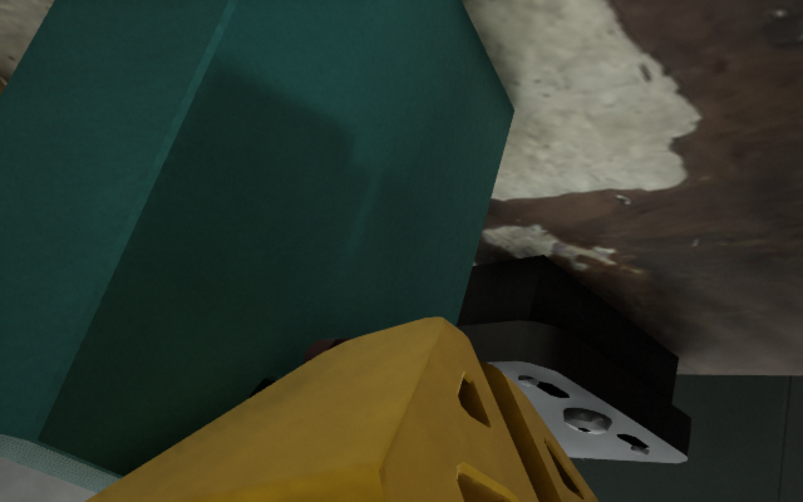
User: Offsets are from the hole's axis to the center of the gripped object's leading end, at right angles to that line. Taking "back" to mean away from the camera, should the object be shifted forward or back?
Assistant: forward

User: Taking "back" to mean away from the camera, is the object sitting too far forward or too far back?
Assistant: too far back

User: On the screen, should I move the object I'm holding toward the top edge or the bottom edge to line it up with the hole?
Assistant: bottom

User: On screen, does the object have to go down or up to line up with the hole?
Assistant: Down

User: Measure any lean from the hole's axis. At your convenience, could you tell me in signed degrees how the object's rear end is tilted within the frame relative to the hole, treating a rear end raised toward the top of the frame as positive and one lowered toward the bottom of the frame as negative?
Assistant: +7°

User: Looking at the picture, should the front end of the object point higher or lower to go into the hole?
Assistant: higher

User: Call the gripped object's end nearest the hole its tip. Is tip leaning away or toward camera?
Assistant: away
